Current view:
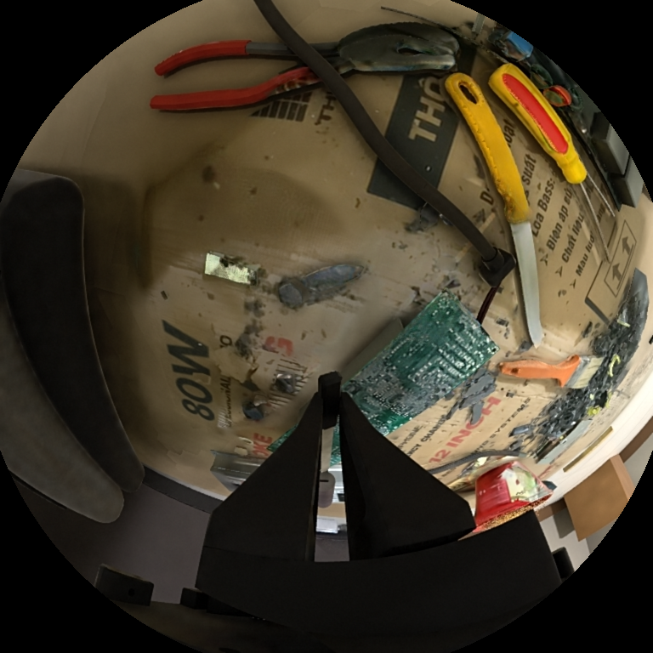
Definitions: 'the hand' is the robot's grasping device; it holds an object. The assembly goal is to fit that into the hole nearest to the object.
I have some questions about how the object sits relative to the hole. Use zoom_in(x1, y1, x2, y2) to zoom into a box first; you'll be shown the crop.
zoom_in(280, 410, 380, 510)
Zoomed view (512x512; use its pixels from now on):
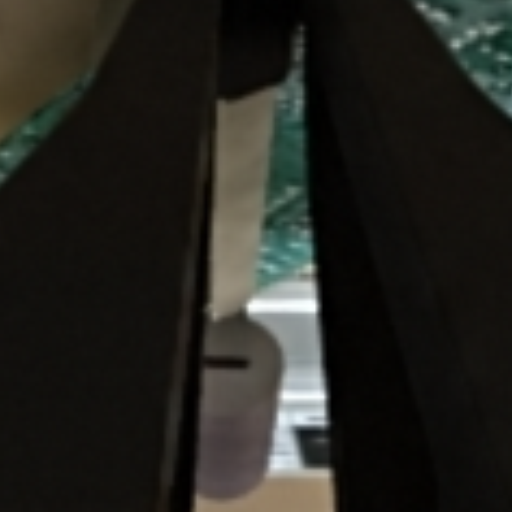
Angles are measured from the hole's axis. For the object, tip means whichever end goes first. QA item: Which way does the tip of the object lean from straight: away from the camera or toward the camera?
The tip leans 5° away from the camera.
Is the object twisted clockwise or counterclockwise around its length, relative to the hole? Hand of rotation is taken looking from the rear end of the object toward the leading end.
counterclockwise
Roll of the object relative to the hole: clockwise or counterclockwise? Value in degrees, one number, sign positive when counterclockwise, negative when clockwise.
28
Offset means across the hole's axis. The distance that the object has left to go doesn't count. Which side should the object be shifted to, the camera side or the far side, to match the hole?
The camera side, 7.3 mm.
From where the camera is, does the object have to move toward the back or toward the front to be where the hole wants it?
front
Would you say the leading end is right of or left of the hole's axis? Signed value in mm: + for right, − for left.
0.6
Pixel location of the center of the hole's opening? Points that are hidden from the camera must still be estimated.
(224, 363)
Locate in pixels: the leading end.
(230, 313)
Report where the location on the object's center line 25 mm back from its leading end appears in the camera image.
(234, 254)
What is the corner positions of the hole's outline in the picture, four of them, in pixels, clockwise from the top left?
(200, 355), (249, 358), (249, 370), (199, 367)
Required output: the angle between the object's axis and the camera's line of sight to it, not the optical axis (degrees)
19
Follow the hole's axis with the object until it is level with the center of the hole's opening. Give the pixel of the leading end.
(230, 320)
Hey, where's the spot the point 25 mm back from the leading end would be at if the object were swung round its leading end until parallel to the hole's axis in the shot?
(234, 239)
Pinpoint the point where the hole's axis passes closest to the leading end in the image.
(225, 355)
